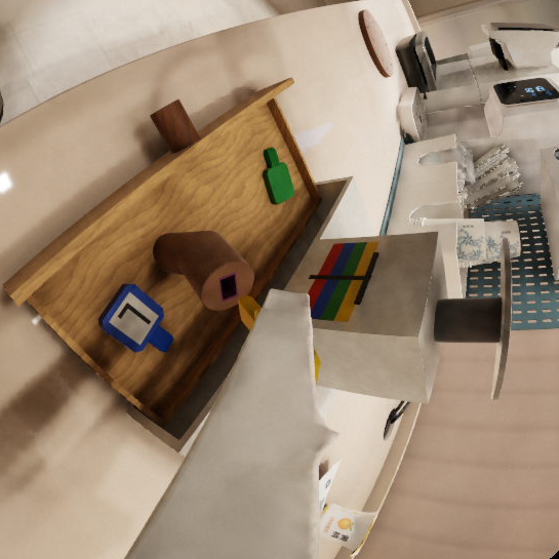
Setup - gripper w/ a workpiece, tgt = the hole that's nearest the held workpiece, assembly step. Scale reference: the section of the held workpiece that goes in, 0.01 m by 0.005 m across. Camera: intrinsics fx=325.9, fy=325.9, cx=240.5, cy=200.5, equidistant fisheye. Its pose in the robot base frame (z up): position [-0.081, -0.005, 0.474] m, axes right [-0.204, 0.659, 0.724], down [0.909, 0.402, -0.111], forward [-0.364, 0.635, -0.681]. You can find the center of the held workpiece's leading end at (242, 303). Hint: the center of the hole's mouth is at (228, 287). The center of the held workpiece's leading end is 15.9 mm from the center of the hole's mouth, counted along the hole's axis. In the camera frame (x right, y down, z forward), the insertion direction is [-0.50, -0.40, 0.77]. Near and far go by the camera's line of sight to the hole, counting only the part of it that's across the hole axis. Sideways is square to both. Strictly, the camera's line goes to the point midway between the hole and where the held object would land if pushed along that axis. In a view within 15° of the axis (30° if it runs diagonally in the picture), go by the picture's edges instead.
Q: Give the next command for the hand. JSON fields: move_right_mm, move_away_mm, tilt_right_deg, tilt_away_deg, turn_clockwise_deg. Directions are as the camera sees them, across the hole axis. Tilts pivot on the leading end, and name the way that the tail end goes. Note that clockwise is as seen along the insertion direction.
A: {"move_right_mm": 0.0, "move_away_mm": 6.7, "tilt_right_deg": 0, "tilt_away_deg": 1, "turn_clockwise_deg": 2}

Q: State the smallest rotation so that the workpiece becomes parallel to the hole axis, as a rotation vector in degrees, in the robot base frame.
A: [0, 0, 0]

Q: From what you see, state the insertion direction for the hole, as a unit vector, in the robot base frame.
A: [-0.54, 0.00, -0.84]

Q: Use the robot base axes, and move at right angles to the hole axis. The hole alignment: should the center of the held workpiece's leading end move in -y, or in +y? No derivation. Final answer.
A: +y

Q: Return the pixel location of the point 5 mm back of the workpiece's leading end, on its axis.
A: (249, 312)

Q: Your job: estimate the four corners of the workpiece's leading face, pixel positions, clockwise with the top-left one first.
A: (236, 297), (246, 292), (248, 309), (238, 314)

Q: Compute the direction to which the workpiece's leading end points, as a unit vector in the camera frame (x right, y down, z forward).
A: [-0.50, -0.39, 0.78]

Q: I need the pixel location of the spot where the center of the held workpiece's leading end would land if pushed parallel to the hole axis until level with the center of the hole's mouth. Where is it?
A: (221, 278)

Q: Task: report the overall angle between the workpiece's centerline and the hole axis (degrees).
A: 1
